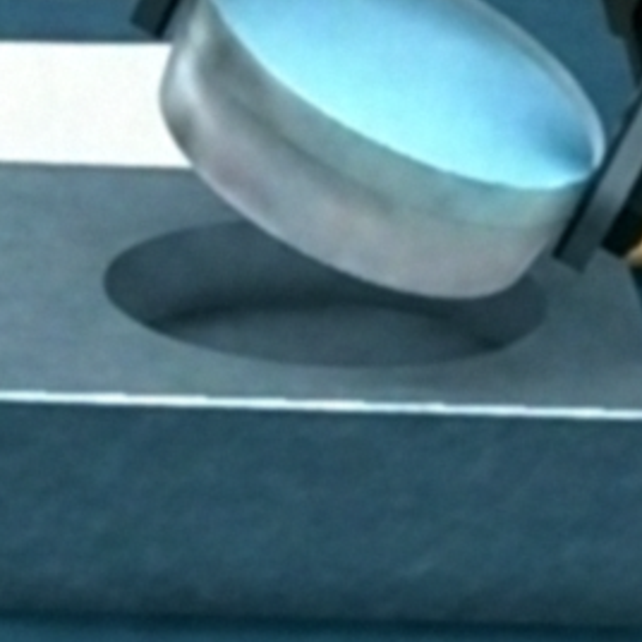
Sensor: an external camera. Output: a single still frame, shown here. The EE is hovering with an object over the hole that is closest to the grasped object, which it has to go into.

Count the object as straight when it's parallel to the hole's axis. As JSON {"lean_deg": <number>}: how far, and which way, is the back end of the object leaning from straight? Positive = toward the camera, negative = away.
{"lean_deg": 8.2}
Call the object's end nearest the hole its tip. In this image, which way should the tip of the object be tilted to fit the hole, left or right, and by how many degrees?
Right, 22.5 degrees
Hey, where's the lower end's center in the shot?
(340, 177)
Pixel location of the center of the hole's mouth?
(325, 291)
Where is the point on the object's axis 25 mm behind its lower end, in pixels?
(402, 63)
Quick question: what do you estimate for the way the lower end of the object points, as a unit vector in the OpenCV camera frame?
[-0.44, 0.79, 0.43]
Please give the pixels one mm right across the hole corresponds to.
5.6
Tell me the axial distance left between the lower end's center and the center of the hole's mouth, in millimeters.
21.7 mm
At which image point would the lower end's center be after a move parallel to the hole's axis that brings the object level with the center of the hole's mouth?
(333, 292)
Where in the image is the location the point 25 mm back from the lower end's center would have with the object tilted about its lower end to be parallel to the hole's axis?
(348, 42)
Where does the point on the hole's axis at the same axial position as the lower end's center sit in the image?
(332, 175)
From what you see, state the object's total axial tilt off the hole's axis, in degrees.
23.9°
